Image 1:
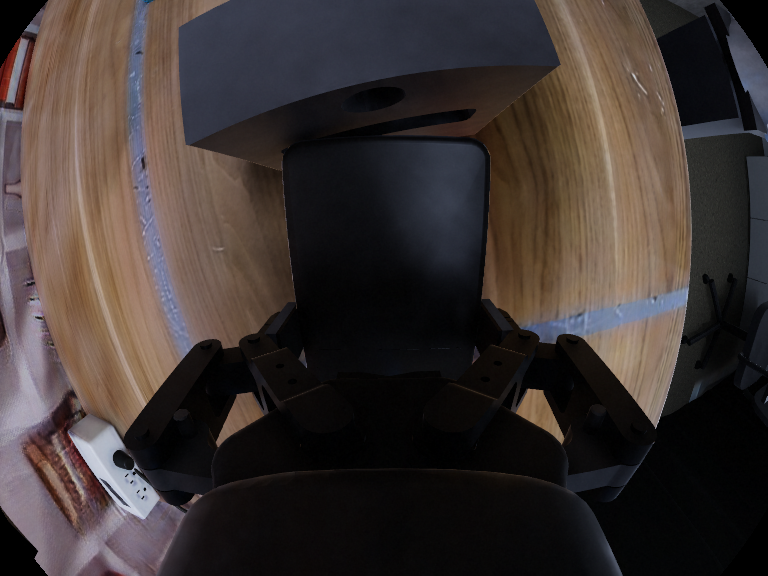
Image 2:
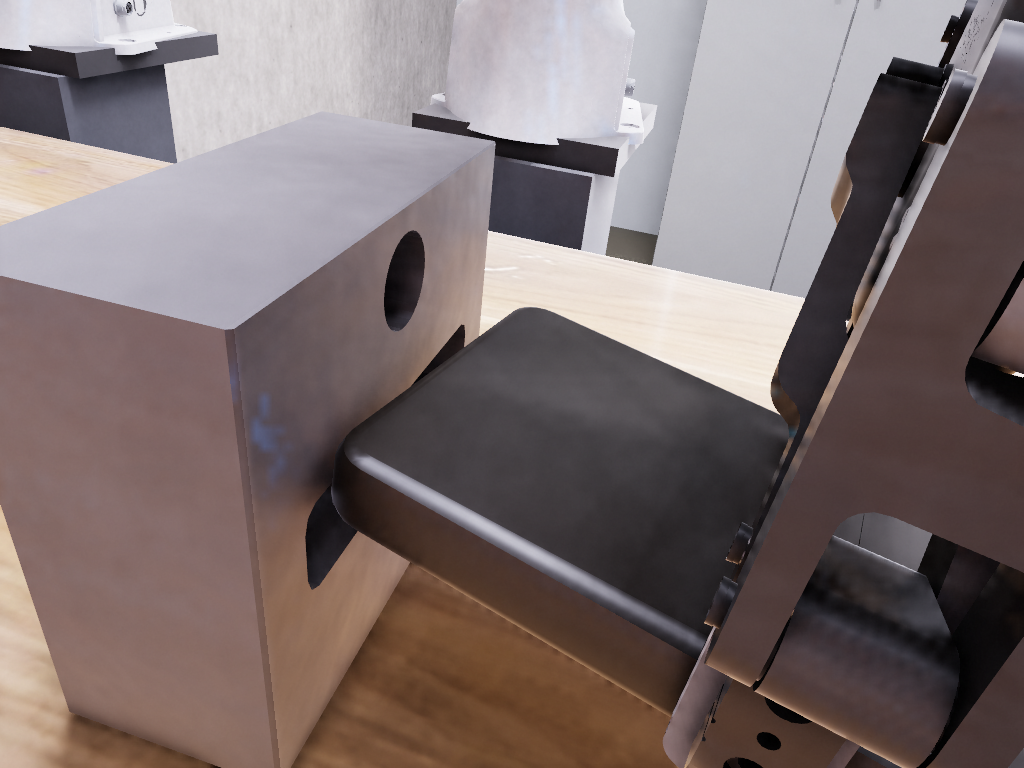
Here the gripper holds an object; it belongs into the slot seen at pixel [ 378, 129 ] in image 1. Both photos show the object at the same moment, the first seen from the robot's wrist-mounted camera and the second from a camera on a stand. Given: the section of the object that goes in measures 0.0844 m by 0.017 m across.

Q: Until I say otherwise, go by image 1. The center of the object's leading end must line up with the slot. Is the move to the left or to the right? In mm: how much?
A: 2 mm left
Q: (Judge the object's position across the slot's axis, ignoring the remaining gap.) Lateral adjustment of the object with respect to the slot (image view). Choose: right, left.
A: Left
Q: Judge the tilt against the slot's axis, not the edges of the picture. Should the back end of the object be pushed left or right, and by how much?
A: Right, 12°
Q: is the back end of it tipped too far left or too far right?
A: left
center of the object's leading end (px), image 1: x=385, y=136
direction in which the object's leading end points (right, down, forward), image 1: [-0.02, -0.93, -0.38]
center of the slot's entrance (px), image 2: x=401, y=434
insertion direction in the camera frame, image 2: [-0.96, -0.23, 0.19]
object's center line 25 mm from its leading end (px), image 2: x=531, y=433
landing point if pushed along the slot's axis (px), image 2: x=406, y=377
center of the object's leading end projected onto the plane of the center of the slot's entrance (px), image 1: x=381, y=119
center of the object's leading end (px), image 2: x=436, y=384
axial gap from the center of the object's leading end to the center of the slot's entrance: 7 mm
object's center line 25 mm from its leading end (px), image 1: x=386, y=196
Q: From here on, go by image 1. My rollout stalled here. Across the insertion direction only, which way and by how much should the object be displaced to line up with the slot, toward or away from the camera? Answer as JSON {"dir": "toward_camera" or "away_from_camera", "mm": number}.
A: {"dir": "away_from_camera", "mm": 15}
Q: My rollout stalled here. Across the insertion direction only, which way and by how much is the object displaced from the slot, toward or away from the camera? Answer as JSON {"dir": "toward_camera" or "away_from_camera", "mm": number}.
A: {"dir": "toward_camera", "mm": 15}
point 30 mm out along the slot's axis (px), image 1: x=393, y=192
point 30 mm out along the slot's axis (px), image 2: x=522, y=465
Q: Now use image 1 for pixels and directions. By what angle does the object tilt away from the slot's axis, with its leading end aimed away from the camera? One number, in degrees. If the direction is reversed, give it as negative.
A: -7
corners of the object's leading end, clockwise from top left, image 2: x=330, y=437, x=519, y=301, x=507, y=348, x=324, y=496
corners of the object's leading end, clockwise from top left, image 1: x=288, y=141, x=483, y=137, x=473, y=140, x=298, y=143
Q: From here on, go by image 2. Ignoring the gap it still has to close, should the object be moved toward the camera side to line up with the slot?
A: No
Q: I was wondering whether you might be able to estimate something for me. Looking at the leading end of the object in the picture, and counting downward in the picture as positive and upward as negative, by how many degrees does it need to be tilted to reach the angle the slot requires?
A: +13°
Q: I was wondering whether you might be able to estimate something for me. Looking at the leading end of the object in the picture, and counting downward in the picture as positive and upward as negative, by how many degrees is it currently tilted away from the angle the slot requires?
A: -13°
